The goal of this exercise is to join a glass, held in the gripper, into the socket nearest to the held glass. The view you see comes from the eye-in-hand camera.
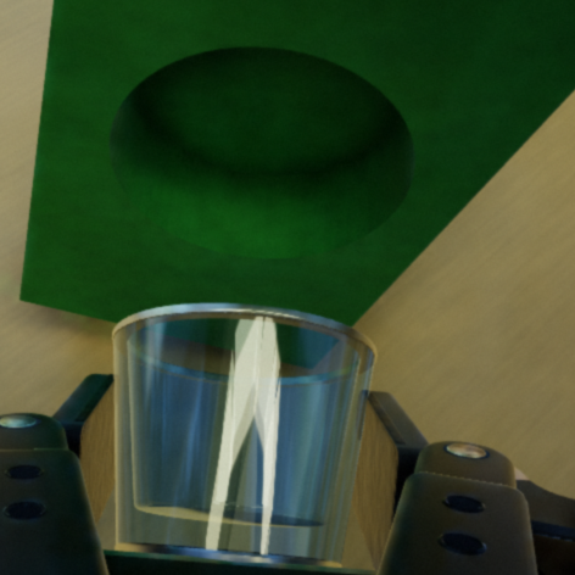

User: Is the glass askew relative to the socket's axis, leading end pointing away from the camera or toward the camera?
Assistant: toward

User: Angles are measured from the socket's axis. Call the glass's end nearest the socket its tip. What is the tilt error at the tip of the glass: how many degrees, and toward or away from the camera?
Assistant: 12° toward the camera

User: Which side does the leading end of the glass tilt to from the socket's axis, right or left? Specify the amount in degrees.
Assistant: left, 2 deg

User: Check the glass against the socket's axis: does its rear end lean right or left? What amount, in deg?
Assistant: right, 2 deg

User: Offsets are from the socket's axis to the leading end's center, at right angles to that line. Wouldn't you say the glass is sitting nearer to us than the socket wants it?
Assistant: No

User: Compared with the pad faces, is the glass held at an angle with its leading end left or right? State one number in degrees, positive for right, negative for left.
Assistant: 1
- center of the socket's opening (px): [258, 170]
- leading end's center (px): [243, 347]
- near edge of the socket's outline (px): [271, 47]
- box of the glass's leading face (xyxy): [112, 301, 376, 380]
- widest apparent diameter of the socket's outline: 306 px
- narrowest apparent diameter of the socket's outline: 210 px
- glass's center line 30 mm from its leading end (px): [231, 509]
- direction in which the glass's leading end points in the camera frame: [0.09, -0.95, 0.31]
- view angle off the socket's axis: 48 deg
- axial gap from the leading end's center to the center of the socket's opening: 23.3 mm
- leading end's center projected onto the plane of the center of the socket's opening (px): [254, 247]
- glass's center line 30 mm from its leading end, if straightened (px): [226, 502]
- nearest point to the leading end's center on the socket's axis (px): [246, 279]
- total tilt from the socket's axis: 12 deg
